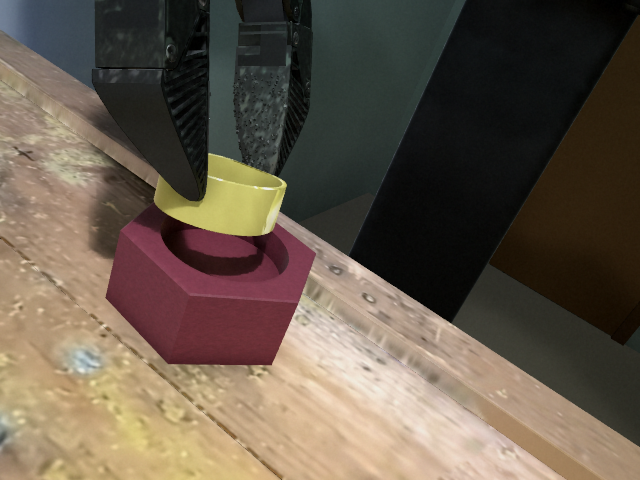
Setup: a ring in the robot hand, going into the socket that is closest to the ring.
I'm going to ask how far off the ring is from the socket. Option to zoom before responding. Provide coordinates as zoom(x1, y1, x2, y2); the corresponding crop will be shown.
zoom(30, 90, 320, 380)
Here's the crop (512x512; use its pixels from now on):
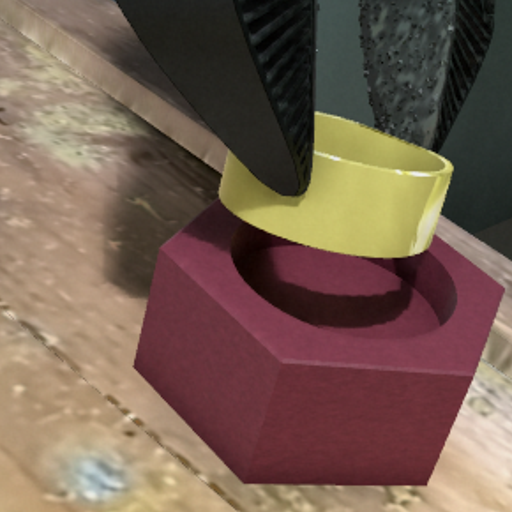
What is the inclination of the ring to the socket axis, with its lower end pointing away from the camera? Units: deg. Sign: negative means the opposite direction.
-12
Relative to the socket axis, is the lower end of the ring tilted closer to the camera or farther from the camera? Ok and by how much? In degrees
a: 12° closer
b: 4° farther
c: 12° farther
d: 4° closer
a
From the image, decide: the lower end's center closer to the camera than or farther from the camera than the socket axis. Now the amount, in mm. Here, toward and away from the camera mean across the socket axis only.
Farther, 3 mm
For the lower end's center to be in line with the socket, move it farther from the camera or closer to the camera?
Closer
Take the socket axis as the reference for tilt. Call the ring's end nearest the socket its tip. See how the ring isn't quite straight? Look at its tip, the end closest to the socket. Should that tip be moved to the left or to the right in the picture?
Left
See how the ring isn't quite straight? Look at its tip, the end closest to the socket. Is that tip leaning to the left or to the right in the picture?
Right
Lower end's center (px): (327, 218)
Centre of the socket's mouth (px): (348, 267)
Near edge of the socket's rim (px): (329, 331)
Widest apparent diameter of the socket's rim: 234 px
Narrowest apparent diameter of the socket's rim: 119 px
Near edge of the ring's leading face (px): (313, 250)
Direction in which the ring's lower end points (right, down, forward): [-0.30, 0.91, 0.28]
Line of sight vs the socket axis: 59°
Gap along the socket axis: 10 mm
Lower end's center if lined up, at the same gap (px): (359, 233)
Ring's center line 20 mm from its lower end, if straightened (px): (349, 145)
